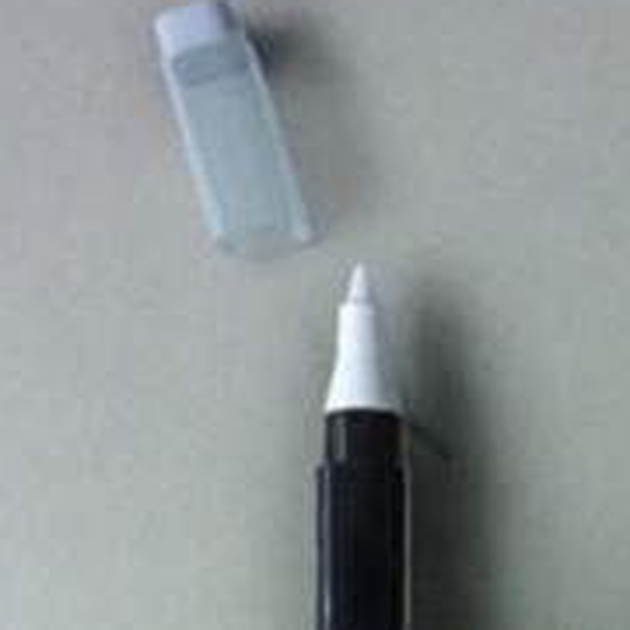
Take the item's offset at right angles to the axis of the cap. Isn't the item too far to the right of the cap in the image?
Yes

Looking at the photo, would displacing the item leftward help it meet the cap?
Yes

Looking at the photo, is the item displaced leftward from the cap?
No

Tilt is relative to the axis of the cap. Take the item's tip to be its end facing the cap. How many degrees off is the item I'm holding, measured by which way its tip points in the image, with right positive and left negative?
13.6°

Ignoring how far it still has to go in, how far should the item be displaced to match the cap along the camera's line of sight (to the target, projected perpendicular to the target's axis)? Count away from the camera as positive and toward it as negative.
+2.3 mm
